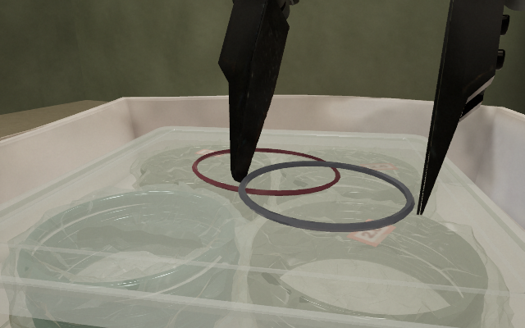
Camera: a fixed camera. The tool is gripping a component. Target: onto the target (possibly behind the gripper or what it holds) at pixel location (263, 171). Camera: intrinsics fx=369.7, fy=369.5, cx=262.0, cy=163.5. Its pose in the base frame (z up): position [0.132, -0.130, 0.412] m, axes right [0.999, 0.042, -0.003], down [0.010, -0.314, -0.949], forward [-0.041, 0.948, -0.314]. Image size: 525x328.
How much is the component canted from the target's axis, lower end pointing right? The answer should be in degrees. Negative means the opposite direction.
-1
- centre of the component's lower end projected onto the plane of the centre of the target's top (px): (322, 203)
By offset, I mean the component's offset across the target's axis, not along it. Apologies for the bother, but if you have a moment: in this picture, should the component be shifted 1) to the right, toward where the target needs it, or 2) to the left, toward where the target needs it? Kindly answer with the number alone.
2
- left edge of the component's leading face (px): (239, 189)
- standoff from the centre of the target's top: 0.0034 m
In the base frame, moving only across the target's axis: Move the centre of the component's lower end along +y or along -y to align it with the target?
+y
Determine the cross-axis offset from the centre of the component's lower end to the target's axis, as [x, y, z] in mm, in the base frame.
[-18.5, 26.9, 0.0]
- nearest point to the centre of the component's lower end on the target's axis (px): (263, 163)
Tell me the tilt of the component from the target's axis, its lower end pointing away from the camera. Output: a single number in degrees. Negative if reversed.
0
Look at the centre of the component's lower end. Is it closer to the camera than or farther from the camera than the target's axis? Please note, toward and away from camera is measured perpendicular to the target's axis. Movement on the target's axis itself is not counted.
closer
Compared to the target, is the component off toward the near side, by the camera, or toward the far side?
Toward the near side, 26.2 mm.
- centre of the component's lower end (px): (323, 192)
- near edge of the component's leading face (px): (331, 233)
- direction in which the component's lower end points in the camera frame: [-0.01, 0.95, 0.31]
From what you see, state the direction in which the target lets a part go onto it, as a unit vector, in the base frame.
[0.00, 0.00, -1.00]
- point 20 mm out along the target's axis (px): (263, 118)
